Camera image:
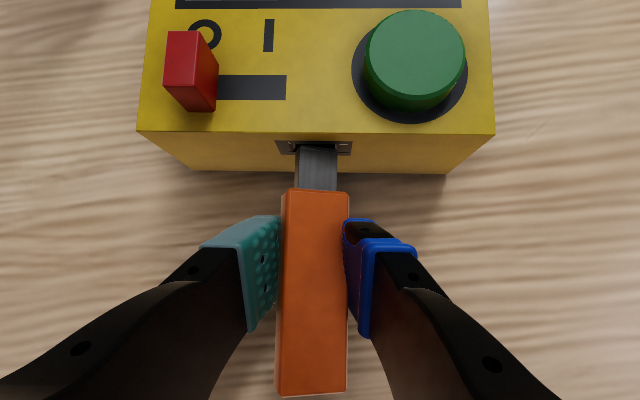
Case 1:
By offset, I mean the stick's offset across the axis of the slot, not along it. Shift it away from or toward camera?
Away
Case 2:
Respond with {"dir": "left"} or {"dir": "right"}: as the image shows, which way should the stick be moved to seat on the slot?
{"dir": "left"}
